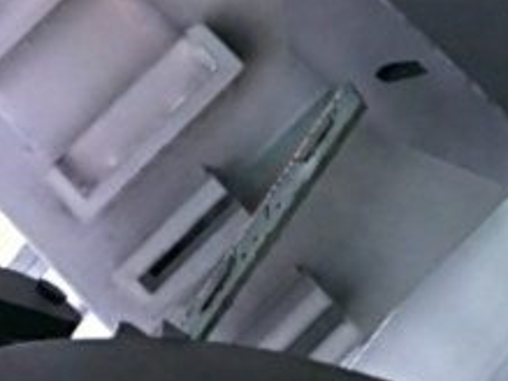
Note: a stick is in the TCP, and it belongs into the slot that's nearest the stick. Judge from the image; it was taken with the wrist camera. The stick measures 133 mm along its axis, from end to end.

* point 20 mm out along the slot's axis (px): (321, 145)
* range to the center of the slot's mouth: 16.8 cm
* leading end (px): (356, 91)
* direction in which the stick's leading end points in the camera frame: [0.52, -0.84, -0.19]
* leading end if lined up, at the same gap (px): (366, 101)
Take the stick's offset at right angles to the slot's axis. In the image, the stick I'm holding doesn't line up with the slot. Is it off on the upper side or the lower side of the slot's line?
upper
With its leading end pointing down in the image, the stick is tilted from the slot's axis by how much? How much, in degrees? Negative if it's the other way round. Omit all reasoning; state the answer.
-10
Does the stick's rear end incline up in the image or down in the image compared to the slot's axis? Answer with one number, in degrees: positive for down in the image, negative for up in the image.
10
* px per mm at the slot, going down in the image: 5.4
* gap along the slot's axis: 8.0 mm
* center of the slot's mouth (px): (396, 71)
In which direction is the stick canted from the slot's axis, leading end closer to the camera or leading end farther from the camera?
closer
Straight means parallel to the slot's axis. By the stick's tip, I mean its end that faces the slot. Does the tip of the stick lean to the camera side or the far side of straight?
It leans to the camera side, by 15°.
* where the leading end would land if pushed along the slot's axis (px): (386, 62)
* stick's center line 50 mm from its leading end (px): (215, 296)
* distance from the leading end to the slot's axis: 2.6 mm
